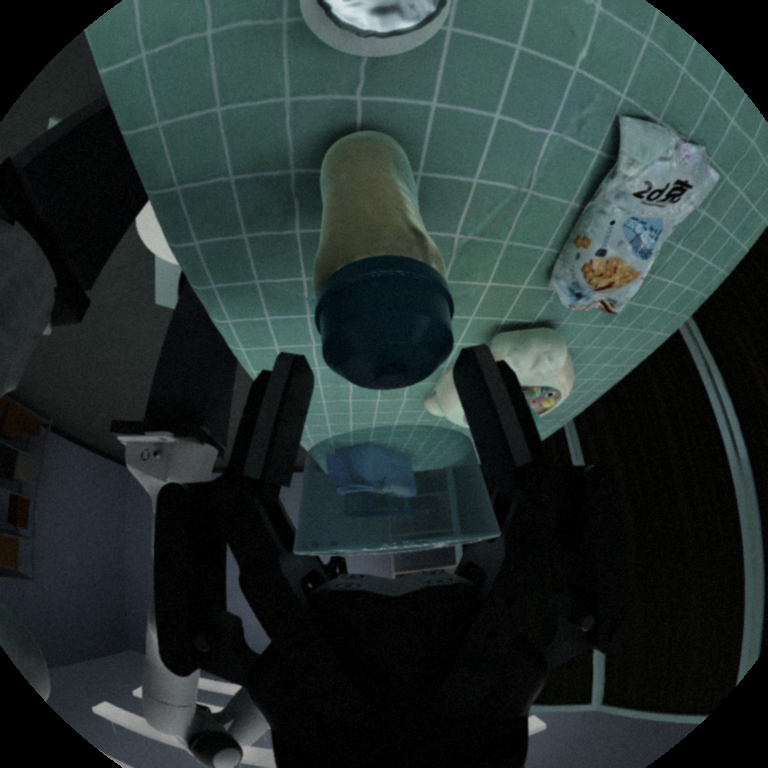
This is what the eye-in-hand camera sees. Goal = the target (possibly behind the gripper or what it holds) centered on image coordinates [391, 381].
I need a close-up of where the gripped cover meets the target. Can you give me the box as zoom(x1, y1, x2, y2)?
zoom(240, 300, 520, 580)
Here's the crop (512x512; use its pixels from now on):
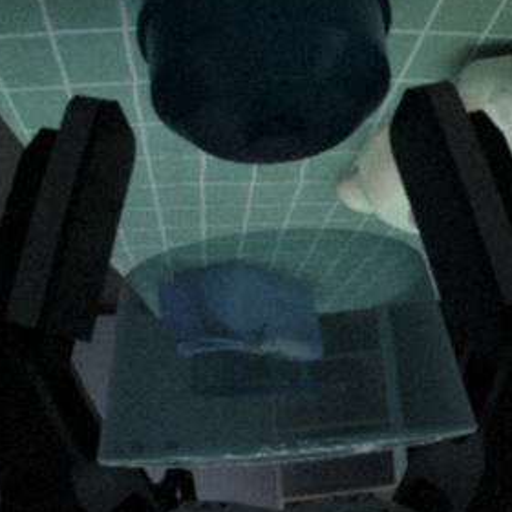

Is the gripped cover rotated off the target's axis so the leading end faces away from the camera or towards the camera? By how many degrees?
4 degrees away

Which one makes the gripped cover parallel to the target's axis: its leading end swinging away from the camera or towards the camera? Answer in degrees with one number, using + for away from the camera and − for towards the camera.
-4

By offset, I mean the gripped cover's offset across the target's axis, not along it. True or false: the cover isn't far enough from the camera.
False

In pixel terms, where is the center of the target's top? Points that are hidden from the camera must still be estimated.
(276, 149)

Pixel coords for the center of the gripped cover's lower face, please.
(273, 290)

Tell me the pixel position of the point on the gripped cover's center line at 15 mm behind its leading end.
(282, 384)

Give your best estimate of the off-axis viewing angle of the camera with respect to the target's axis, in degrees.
63

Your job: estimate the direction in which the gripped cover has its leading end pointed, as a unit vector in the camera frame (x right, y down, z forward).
[-0.07, -0.85, 0.52]

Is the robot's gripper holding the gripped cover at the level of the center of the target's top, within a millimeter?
no

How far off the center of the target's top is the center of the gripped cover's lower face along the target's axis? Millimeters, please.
23 mm

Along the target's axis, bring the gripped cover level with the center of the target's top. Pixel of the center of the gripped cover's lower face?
(262, 157)
